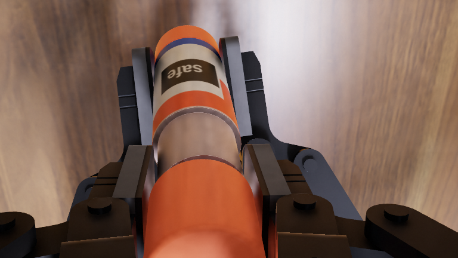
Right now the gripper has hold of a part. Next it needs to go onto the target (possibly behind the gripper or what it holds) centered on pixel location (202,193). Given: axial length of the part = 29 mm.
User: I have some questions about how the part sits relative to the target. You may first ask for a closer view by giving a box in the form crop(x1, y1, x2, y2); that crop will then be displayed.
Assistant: crop(140, 88, 310, 258)
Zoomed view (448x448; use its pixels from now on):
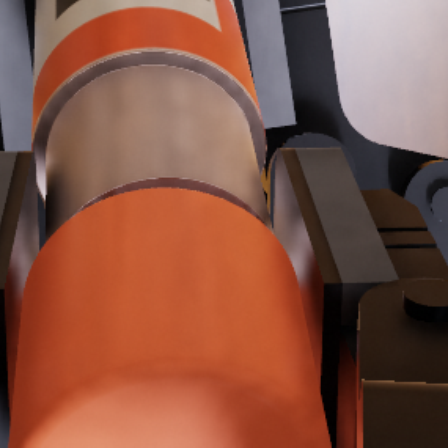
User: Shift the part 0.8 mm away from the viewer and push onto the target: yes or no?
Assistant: No. Swing the part's tail end 5° away from the viewer, pivoting on its leading end. Then make that move, and slide it straight on.
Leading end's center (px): x=162, y=310
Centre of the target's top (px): x=163, y=277
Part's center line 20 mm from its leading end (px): x=168, y=437
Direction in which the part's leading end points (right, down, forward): [-0.07, -0.42, 0.91]
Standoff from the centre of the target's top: 6.3 mm
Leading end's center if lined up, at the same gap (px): x=167, y=316
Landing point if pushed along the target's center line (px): x=158, y=271
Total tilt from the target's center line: 5°
